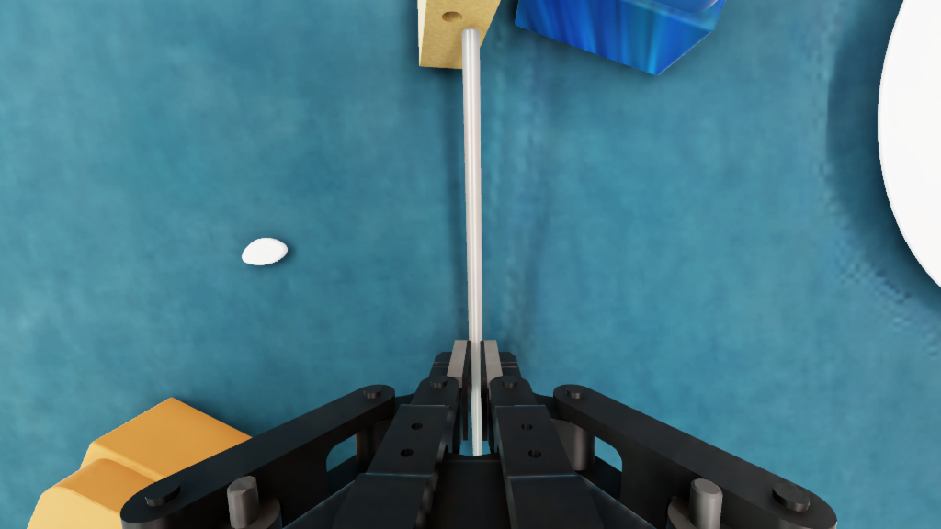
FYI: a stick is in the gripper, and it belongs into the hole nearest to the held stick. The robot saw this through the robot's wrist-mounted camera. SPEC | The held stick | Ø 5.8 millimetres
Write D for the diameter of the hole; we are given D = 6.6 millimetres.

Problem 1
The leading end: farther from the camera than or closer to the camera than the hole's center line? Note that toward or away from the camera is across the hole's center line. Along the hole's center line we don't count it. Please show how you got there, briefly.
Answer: Leading end at [470, 30], hole at [452, 17]
Gap along the axis ≈ 2.0 mm
Pushed straight in, it lands at [470, 23]
Its miss has a component of 6.4 px farther from the camera
Scale that way ≈ 1.63 px/mm
Offset = 6.4 / 1.63 = 3.9 mm
So: farther
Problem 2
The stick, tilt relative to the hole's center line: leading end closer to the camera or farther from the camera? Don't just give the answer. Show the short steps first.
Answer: If it were straight, the stick would be seen about 65° from end-on
It's seen about 73° from end-on
Its back end leans 73 - 65 = 8° farther from the camera, so its leading end points closer to the camera
So: closer
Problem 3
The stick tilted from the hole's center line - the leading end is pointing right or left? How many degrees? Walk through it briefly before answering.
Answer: Leading end at [470, 30]
50 mm back along its center line: [473, 183]
If it were straight, that would be at [472, 183]
The difference has a component of 1.6 px right
At about 2.81 px/mm, that's 1.6 / 2.81 = 0.6 mm
Its back end leans asin(0.6 / 50) = 1° that way, so its leading end points left
So: left, 1°
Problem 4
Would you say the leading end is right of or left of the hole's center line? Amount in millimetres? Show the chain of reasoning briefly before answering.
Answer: Leading end at [470, 30], hole at [452, 17]
Gap along the axis ≈ 2.0 mm
Pushed straight in, it lands at [470, 23]
Its miss has a component of 18.3 px right
Scale that way ≈ 3.07 px/mm
Offset = 18.3 / 3.07 = 6.0 mm
So: right, 6.0 mm
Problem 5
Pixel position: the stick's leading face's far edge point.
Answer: [470, 33]
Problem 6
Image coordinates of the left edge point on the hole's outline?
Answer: [441, 17]
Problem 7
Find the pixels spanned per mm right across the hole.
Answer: 3.1
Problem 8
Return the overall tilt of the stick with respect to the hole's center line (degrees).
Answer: 8°
